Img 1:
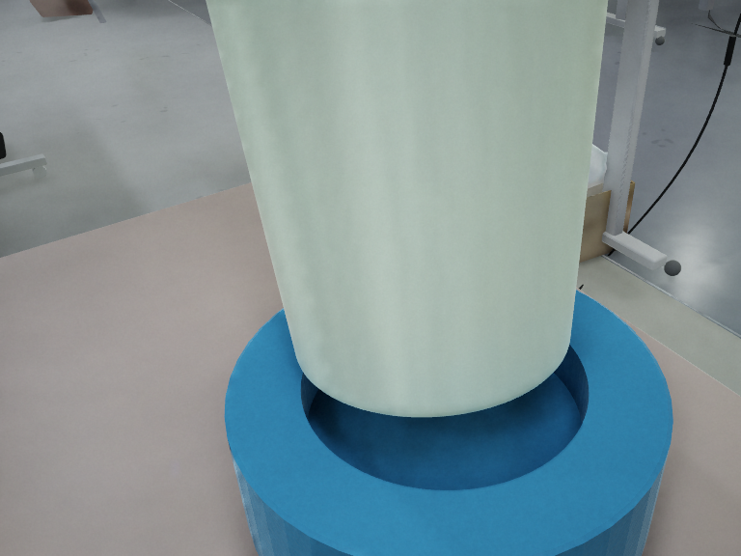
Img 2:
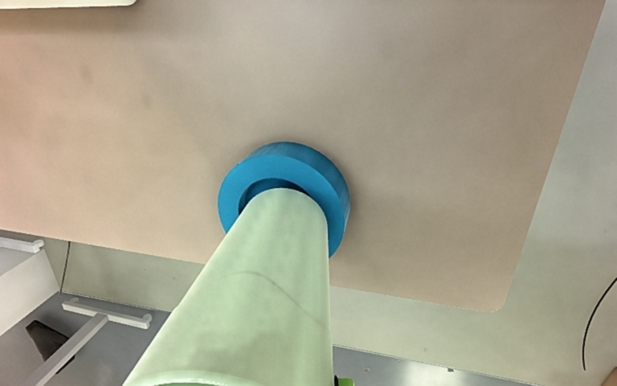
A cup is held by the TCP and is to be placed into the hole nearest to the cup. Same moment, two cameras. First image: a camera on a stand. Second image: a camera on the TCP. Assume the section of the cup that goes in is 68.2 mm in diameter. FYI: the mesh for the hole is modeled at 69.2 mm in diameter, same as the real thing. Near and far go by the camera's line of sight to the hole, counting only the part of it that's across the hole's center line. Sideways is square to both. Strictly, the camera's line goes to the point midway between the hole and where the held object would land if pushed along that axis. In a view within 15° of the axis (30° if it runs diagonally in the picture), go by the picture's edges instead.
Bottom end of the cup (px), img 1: (431, 338)
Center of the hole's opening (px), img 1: (442, 376)
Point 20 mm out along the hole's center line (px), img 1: (441, 310)
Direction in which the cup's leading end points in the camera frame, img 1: [0.11, 0.89, 0.44]
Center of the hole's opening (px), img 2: (278, 218)
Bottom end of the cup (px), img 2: (284, 225)
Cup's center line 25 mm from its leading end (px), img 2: (279, 243)
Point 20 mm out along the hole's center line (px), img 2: (270, 230)
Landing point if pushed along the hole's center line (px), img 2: (287, 221)
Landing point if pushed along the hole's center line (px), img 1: (431, 358)

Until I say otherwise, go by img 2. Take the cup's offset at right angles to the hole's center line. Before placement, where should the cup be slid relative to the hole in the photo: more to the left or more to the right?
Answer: It should be slid more to the left.

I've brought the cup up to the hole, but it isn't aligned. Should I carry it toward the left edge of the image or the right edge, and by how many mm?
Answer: The left edge, 7 mm

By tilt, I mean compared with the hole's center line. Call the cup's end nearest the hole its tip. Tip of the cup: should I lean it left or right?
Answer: Right.

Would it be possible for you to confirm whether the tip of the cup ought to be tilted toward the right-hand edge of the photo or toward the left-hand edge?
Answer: It ought to be tilted toward the right-hand edge.
